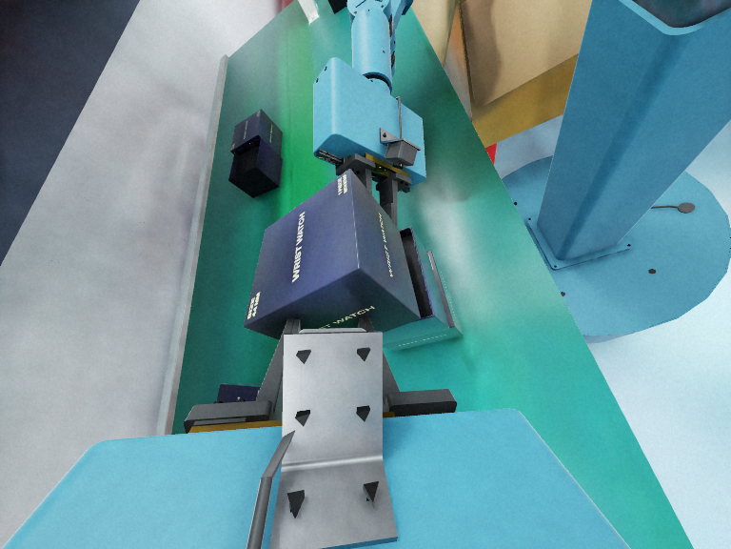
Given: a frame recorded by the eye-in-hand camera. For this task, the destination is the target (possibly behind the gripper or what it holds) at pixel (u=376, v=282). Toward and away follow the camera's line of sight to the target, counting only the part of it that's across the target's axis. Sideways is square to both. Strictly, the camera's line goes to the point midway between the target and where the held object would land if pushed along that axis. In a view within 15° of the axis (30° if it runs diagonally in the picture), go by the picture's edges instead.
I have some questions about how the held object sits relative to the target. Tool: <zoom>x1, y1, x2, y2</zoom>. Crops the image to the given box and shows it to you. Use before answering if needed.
<zoom>220, 150, 460, 390</zoom>
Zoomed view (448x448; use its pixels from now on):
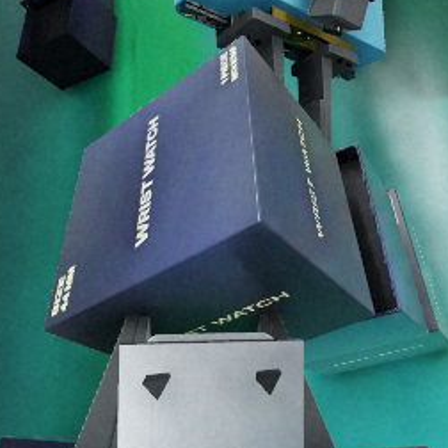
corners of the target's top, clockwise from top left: x=209, y=198, x=358, y=140, x=403, y=311, x=224, y=356
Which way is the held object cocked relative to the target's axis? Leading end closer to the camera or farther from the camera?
closer
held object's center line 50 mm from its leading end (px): x=191, y=206
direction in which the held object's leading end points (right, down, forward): [0.56, 0.46, 0.68]
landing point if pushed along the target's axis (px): x=278, y=268
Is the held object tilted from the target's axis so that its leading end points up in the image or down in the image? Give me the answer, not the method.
down
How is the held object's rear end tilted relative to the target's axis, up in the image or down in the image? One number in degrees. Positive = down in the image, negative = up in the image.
-3
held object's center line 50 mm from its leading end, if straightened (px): x=204, y=223
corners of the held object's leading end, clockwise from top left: x=191, y=223, x=334, y=146, x=376, y=316, x=188, y=384
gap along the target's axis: 15.3 mm
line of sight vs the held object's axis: 46 degrees
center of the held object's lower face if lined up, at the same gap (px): x=278, y=237
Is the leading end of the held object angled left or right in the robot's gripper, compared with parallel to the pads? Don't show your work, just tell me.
right
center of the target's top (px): x=292, y=247
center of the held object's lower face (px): x=264, y=260
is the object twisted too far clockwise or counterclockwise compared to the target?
counterclockwise
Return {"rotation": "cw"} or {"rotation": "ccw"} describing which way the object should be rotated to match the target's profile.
{"rotation": "cw"}
